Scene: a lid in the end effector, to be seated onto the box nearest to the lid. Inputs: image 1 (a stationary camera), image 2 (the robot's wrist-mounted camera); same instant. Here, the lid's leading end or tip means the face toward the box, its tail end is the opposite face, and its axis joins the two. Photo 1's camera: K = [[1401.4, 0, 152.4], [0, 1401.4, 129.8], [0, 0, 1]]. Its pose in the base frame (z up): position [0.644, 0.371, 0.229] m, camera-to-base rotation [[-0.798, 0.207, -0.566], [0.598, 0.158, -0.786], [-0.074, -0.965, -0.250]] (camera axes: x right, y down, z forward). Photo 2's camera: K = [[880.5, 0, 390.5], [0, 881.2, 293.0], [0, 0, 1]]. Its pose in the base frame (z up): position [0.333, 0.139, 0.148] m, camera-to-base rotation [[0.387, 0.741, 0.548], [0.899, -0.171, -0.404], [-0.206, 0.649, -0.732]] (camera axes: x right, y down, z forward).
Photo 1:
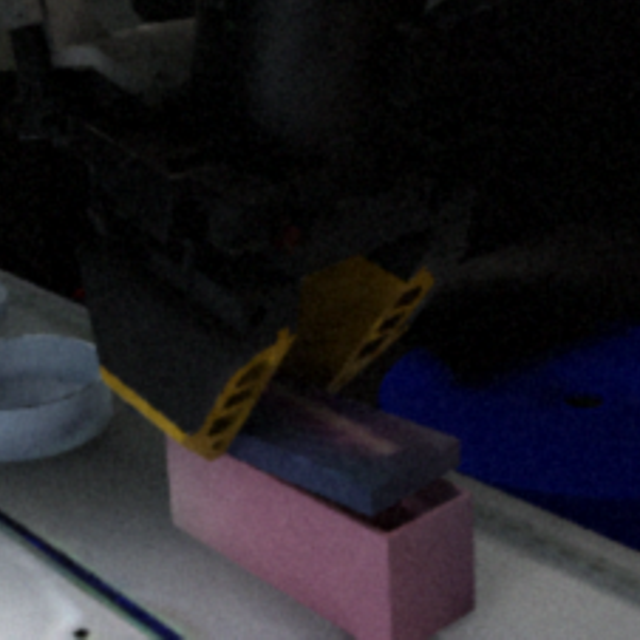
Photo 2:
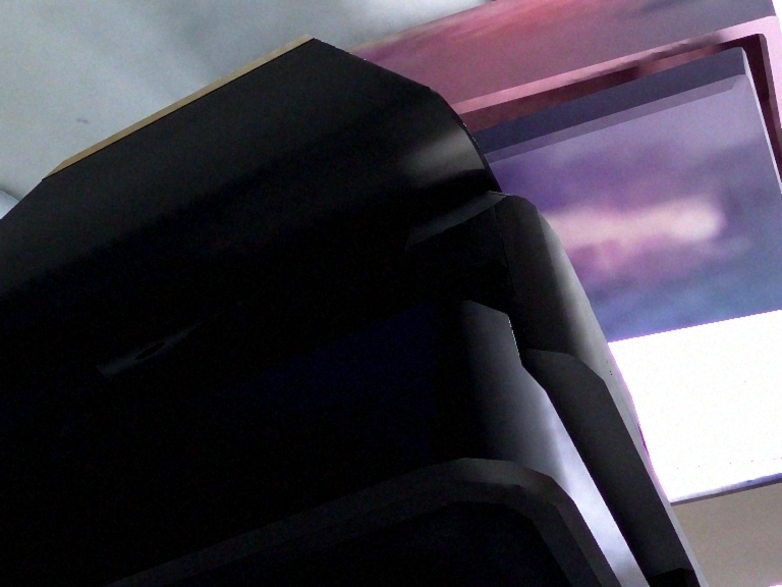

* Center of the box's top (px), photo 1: (308, 454)
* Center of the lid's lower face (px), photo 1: (283, 435)
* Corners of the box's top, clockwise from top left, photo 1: (161, 420), (245, 386), (476, 493), (387, 540)
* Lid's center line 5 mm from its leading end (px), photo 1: (282, 419)
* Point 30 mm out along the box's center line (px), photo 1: (303, 357)
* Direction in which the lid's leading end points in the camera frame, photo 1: [0.08, 0.97, 0.24]
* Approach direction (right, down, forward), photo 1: [0.07, 0.97, 0.25]
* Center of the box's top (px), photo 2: (467, 201)
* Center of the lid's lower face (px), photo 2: (442, 254)
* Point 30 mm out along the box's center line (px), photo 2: (434, 334)
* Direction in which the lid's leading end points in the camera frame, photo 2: [0.22, -0.65, 0.73]
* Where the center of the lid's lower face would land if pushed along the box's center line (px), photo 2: (448, 232)
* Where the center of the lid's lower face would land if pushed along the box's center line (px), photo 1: (284, 453)

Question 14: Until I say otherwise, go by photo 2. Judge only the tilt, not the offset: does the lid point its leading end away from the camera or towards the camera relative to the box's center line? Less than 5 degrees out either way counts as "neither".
neither

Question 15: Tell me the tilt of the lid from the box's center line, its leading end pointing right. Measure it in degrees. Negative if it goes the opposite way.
1

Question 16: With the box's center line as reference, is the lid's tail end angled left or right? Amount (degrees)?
1 degree left

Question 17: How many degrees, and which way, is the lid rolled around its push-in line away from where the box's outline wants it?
4° counterclockwise.

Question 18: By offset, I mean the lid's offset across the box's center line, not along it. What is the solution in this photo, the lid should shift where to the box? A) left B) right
B

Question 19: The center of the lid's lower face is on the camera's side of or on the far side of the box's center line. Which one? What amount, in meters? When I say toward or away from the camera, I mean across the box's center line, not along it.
0.0066 m to the far side

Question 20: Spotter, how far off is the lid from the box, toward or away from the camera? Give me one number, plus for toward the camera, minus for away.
-6.6 mm

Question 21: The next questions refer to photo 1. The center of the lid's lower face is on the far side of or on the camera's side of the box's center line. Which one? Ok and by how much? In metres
0.0006 m to the far side

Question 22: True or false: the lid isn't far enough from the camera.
False
